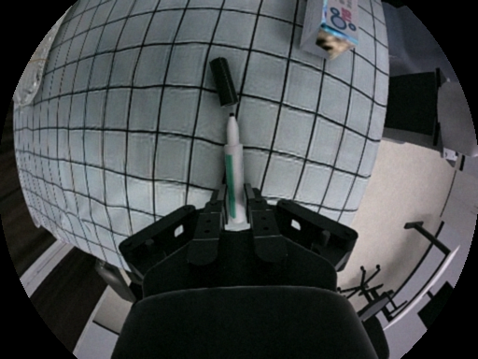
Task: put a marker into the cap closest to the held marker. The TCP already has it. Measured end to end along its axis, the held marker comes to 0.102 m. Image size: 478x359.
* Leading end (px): (231, 112)
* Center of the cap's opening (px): (230, 104)
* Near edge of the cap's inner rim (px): (230, 104)
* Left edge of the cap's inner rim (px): (224, 106)
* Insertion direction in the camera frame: [-0.25, -0.91, -0.32]
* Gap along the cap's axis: 7 mm
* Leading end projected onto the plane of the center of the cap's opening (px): (229, 105)
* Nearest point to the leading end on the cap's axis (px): (232, 112)
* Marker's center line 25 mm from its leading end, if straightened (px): (239, 141)

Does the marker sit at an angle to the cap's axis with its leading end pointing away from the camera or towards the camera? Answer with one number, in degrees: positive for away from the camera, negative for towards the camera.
-1

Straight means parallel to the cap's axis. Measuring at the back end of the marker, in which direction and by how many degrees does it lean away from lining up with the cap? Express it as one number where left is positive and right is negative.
+12°

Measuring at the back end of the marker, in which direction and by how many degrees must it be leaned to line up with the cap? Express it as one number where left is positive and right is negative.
-12°

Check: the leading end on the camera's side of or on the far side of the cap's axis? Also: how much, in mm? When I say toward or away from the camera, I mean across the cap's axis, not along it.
Can't tell exactly from this view: probably between 24 mm to the camera's side and 6 mm to the far side. I'd look again from closer, or from another side.
